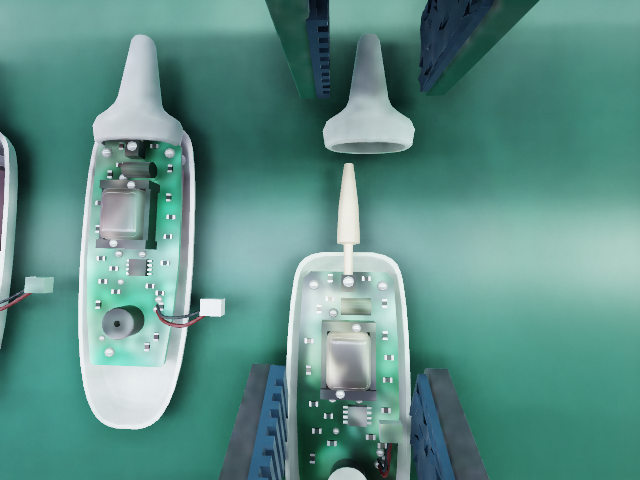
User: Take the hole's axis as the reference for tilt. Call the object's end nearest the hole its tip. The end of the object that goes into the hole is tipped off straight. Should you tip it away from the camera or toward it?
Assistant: toward
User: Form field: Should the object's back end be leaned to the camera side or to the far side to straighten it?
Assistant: The back end should be leaned 5° to the far side.
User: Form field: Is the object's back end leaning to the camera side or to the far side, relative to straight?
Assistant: The back end leans 5° to the camera side.
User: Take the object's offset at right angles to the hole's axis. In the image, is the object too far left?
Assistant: Yes
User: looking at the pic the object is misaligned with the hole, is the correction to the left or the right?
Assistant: to the right
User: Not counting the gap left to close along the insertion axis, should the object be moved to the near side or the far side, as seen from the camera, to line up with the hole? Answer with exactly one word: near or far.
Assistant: near
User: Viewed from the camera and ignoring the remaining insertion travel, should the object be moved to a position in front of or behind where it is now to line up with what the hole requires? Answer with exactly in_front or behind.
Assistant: in_front
